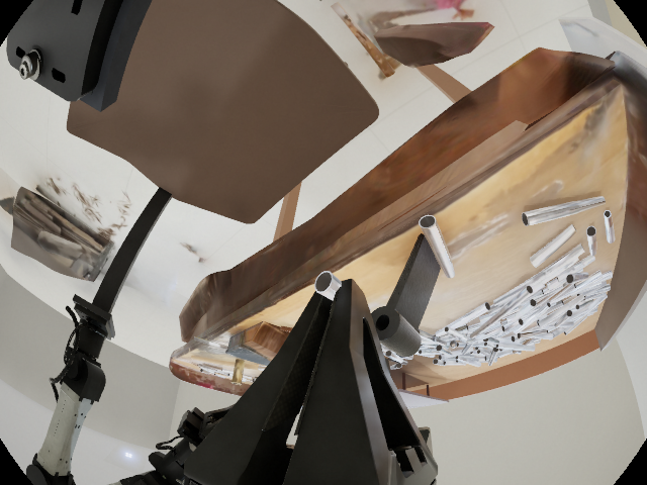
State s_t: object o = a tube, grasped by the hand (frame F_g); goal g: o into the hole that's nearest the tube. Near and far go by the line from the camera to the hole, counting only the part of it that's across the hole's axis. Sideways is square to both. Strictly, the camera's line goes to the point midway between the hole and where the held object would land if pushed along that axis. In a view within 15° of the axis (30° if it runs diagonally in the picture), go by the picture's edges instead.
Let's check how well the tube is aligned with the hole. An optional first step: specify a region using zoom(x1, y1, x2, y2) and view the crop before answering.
zoom(320, 260, 430, 370)
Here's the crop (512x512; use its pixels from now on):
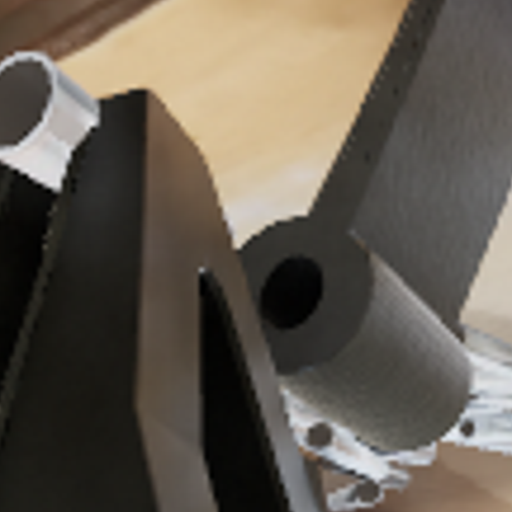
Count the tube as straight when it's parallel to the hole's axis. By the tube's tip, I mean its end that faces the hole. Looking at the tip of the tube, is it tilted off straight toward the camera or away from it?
Away
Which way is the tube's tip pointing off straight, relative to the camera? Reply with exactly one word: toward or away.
away
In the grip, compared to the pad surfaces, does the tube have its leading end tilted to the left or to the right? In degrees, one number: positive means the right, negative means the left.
0
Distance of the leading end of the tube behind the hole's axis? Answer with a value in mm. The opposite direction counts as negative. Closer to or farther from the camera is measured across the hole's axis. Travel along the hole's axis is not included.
4.7
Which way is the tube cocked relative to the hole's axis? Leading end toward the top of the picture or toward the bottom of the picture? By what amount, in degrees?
2° up
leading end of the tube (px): (211, 239)
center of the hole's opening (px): (291, 292)
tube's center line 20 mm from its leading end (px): (127, 182)
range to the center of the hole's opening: 12.9 cm
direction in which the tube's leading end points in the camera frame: [0.49, 0.47, 0.73]
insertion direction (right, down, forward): [0.57, 0.56, 0.61]
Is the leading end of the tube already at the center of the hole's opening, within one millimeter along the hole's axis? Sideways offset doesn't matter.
no
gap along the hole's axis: 10.7 mm
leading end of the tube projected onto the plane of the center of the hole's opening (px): (256, 276)
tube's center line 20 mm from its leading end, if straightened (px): (108, 156)
